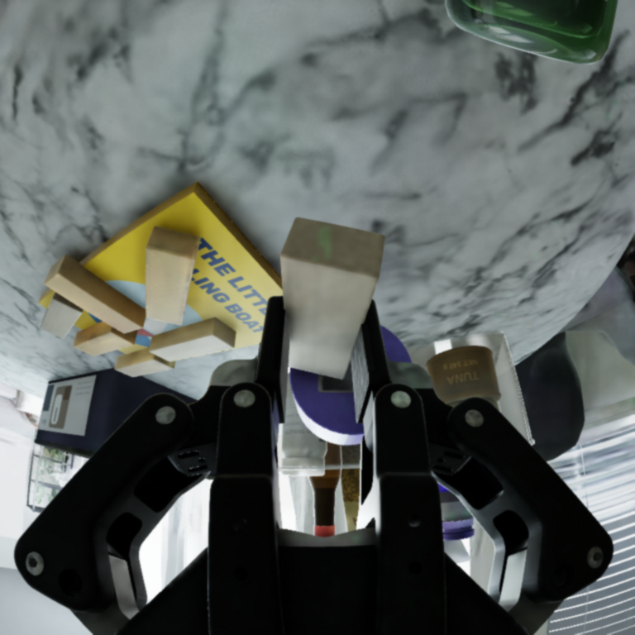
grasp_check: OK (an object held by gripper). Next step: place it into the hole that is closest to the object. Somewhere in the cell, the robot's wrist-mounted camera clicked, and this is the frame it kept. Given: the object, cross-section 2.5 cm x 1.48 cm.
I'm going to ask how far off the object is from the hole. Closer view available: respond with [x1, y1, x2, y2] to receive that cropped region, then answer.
[220, 240, 440, 460]
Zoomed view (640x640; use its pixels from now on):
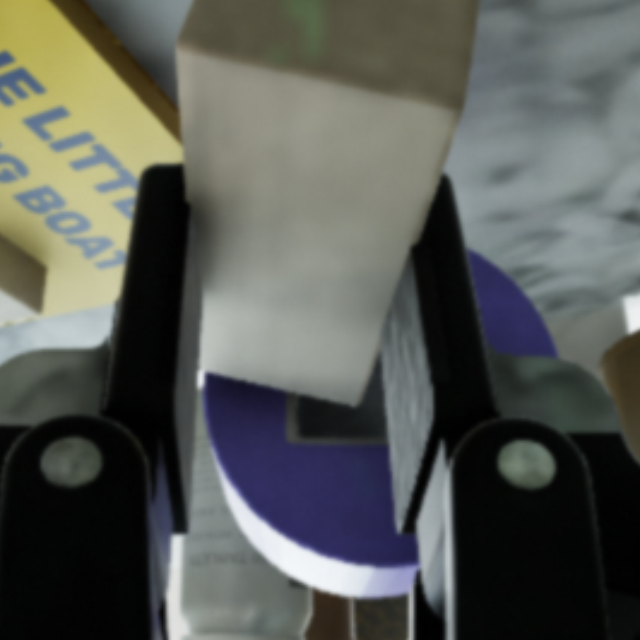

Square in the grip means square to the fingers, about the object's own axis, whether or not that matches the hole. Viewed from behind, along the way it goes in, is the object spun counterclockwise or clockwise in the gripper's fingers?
clockwise

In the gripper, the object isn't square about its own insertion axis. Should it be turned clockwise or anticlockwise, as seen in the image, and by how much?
anticlockwise, 13°

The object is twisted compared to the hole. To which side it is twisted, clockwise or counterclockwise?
Clockwise

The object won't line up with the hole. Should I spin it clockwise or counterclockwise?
Spin it 12° counterclockwise.

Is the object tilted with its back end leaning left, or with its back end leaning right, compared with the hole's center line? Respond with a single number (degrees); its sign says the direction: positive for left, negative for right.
-3

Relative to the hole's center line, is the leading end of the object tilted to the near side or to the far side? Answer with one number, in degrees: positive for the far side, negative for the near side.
-1

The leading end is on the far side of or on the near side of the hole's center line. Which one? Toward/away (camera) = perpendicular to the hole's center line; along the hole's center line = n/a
far side

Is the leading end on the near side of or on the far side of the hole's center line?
far side
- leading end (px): [289, 346]
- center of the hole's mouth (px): [386, 384]
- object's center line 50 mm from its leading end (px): [314, 167]
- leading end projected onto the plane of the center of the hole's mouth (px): [289, 350]
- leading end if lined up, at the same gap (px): [387, 381]
